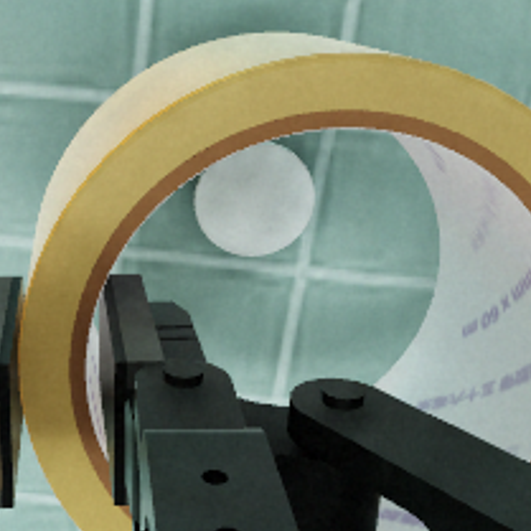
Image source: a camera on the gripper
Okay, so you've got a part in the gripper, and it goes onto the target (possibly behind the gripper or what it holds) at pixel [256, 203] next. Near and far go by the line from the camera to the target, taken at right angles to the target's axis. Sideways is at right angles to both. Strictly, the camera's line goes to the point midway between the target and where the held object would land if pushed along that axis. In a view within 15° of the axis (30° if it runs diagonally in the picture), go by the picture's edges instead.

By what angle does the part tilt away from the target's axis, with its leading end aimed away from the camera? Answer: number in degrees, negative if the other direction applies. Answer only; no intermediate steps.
4
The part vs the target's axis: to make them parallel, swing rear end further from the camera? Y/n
Yes
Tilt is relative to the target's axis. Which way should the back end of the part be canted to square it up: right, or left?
It should be canted left.
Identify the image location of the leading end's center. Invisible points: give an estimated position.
(261, 267)
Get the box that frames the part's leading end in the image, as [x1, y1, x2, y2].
[33, 33, 491, 470]
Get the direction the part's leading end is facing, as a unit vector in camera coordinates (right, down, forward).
[0.00, -0.29, 0.96]
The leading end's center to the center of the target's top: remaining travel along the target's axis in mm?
34.2 mm
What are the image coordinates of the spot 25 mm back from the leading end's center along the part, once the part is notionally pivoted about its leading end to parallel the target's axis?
(281, 318)
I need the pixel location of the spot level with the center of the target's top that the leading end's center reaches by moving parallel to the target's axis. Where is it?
(240, 213)
